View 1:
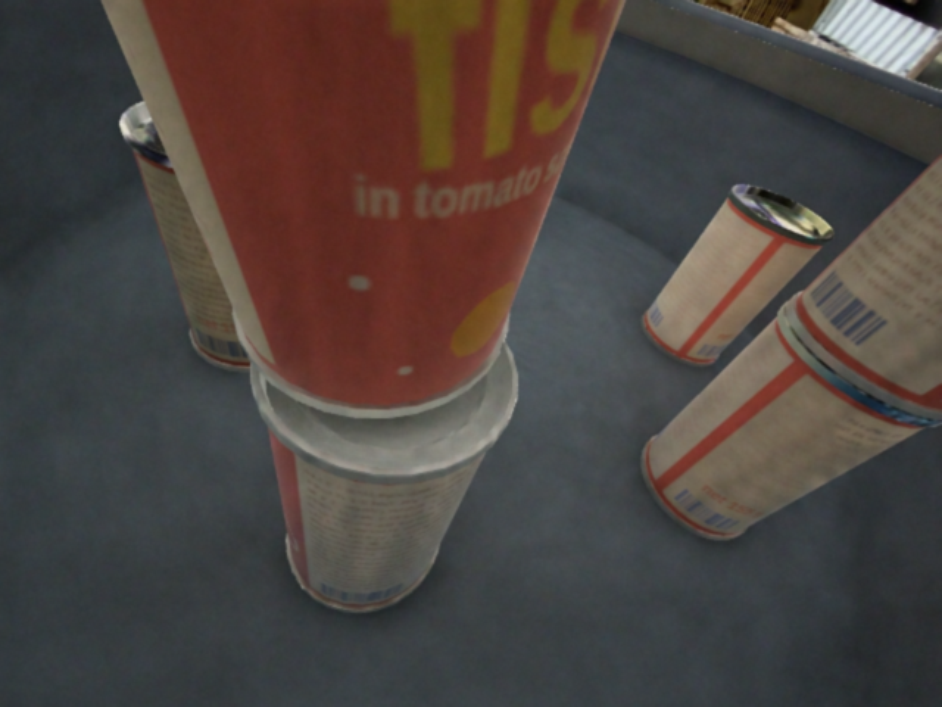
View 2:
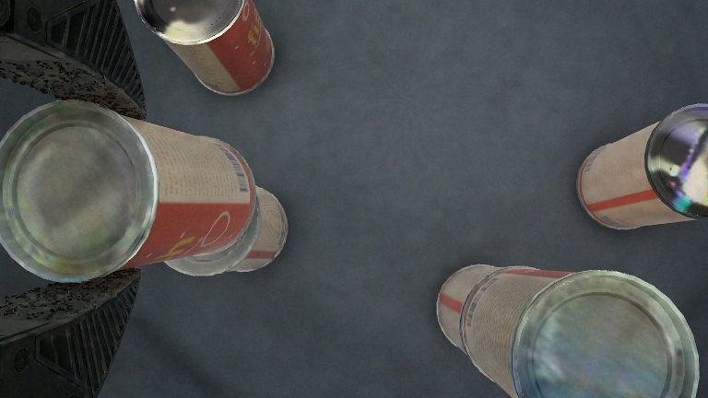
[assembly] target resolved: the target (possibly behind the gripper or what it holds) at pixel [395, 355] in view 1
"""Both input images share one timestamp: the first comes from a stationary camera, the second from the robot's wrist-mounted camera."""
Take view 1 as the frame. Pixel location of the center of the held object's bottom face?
(380, 301)
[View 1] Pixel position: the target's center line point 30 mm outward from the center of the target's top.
(417, 217)
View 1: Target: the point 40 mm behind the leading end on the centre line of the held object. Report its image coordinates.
(379, 78)
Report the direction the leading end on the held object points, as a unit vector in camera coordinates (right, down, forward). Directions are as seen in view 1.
[-0.17, 0.57, 0.80]
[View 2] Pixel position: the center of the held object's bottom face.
(199, 196)
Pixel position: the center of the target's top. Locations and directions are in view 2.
(202, 217)
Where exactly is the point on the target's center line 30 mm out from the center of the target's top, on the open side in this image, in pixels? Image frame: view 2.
(181, 211)
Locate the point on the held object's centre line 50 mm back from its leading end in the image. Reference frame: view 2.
(138, 193)
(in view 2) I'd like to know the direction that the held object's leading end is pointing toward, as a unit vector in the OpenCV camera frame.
[0.15, 0.01, 0.99]
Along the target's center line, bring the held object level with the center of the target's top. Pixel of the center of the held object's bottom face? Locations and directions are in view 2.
(203, 197)
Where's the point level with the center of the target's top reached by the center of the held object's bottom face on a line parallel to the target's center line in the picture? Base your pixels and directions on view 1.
(377, 325)
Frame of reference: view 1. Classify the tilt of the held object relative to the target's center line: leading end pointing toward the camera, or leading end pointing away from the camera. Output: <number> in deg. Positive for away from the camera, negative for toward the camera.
+8
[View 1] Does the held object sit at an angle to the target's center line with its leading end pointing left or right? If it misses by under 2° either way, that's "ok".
Right
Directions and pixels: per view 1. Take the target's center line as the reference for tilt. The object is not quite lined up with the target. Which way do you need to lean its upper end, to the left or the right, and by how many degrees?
To the right, 4°
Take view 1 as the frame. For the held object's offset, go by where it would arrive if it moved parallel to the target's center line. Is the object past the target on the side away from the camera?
Yes
